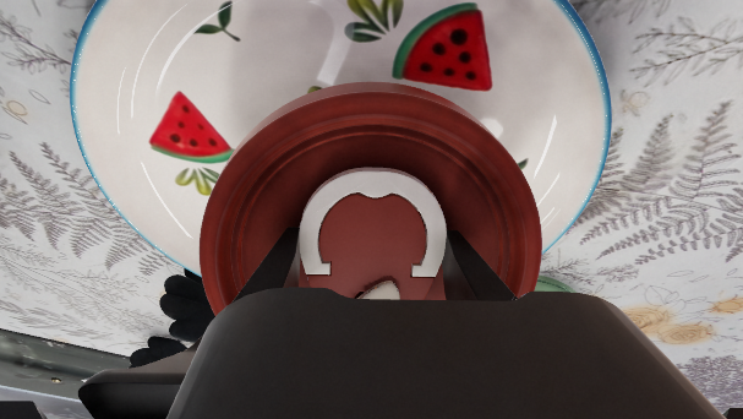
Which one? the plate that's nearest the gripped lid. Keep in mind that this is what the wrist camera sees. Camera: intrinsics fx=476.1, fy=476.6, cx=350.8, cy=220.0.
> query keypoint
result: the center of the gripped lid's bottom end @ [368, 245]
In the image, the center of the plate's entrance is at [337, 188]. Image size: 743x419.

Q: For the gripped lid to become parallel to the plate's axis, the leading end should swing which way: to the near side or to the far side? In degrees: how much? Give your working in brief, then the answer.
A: If it were straight, the gripped lid would be seen about 52° from end-on
It's seen about 25° from end-on
Its back end leans 52 - 25 = 27° to the near side, so its leading end points to the far side
Answer: near side, 27°
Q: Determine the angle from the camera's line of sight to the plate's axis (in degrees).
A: 46°
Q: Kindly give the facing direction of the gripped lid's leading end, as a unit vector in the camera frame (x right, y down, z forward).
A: [-0.01, -0.37, 0.93]
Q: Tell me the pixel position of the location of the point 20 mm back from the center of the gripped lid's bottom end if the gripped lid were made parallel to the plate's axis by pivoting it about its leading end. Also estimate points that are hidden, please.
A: [366, 291]
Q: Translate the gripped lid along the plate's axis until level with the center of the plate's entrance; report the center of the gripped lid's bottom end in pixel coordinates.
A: [370, 191]
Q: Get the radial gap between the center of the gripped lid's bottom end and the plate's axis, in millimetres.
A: 13.7 mm
